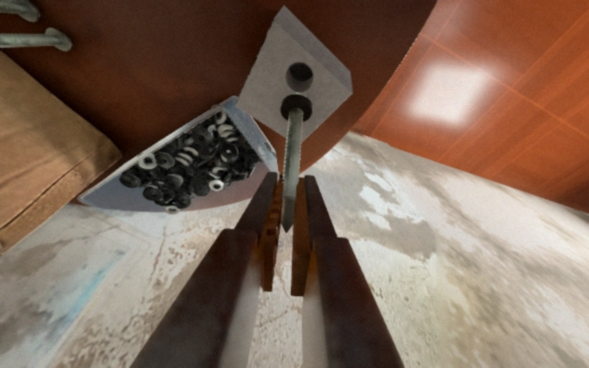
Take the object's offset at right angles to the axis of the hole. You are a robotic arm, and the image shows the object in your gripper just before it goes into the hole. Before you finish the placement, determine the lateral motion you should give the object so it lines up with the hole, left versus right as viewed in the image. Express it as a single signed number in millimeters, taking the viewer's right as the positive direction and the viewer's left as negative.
-1.5 mm
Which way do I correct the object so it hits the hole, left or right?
left
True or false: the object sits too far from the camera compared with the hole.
False
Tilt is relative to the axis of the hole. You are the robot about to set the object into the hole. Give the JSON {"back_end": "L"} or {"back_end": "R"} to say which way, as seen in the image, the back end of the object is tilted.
{"back_end": "R"}
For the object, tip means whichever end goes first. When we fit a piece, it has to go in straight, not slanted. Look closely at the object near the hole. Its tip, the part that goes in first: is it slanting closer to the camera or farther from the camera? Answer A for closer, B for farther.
A
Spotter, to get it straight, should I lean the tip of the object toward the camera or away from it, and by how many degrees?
Away from the camera, 15°
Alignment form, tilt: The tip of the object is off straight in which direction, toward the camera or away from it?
The tip is off straight by 15° toward the camera.
